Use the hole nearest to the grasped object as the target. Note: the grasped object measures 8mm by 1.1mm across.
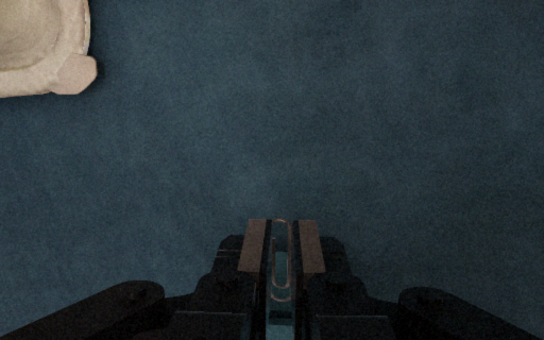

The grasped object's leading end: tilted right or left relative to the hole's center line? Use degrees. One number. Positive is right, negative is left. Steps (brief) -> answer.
Leading end at (280, 301)
20 mm back along its center line: (281, 243)
If it were straight, that would be at (275, 243)
The difference has a component of 6.0 px right
At about 3.43 px/mm, that's 6.0 / 3.43 = 1.7 mm
Its back end leans asin(1.7 / 20) = 5° that way, so its leading end points left
=> -5
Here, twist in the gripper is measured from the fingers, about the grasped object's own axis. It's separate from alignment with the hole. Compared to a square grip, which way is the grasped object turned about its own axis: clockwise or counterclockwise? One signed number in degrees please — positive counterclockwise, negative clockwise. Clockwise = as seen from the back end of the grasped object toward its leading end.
-12
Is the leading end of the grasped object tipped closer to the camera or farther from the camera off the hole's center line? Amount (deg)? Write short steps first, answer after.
If it were straight, the grasped object would be seen about 57° from end-on
It's seen about 55° from end-on
Its back end leans 57 - 55 = 2° closer to the camera, so its leading end points farther from the camera
=> Farther, 2°
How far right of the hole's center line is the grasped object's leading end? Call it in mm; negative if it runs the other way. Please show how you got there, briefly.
Leading end at (280, 301), hole at (281, 314)
Gap along the axis ≈ 4.5 mm
Pushed straight in, it lands at (281, 314)
Its miss has a component of 0.6 px right
Scale that way ≈ 3.26 px/mm
Offset = 0.6 / 3.26 = 0.2 mm
=> 0.2
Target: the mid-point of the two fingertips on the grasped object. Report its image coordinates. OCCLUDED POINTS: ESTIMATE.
(281, 261)
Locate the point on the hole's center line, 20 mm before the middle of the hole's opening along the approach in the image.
(275, 256)
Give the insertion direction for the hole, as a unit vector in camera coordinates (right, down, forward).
[0.08, 0.94, 0.34]
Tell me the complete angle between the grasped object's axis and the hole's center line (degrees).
5°
